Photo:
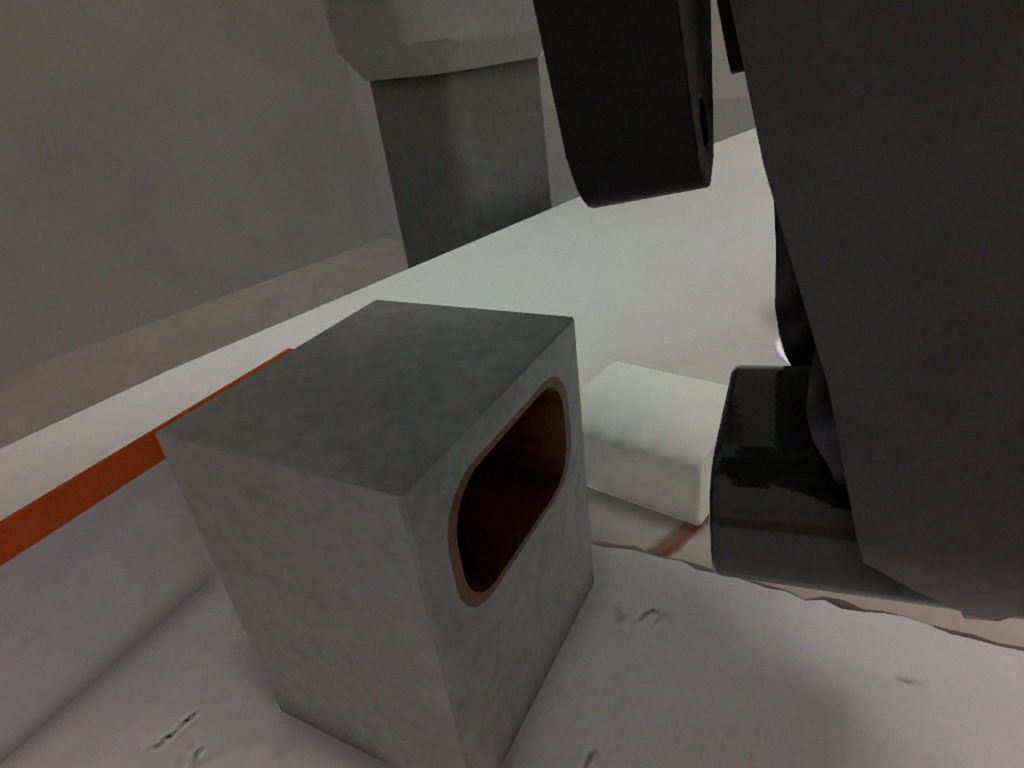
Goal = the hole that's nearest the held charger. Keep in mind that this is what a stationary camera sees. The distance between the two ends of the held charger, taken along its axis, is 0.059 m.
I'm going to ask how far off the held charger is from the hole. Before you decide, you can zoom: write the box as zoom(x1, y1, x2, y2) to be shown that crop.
zoom(360, 170, 850, 660)
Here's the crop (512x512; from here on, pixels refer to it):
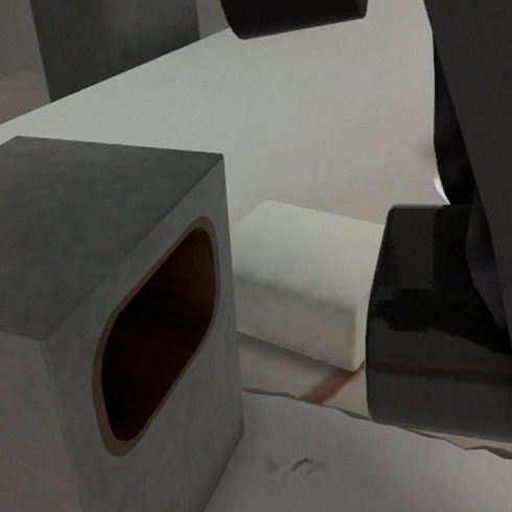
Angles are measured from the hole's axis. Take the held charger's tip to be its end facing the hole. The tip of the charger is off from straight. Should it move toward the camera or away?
away
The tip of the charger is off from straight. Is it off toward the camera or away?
toward
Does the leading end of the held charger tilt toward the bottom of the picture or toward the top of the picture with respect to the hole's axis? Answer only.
down
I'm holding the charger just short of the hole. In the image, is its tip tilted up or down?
Down
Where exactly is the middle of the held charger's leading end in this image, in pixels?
(380, 304)
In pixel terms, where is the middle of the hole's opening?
(167, 327)
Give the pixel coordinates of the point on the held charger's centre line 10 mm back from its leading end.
(456, 309)
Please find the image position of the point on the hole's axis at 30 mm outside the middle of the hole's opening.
(352, 368)
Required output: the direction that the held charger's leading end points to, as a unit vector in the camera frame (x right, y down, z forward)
[-0.91, -0.03, 0.41]
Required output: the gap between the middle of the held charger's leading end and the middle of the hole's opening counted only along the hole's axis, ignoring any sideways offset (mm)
32.4 mm
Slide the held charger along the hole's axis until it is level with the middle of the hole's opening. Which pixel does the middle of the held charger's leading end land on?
(178, 268)
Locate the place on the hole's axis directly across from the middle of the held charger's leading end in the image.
(369, 372)
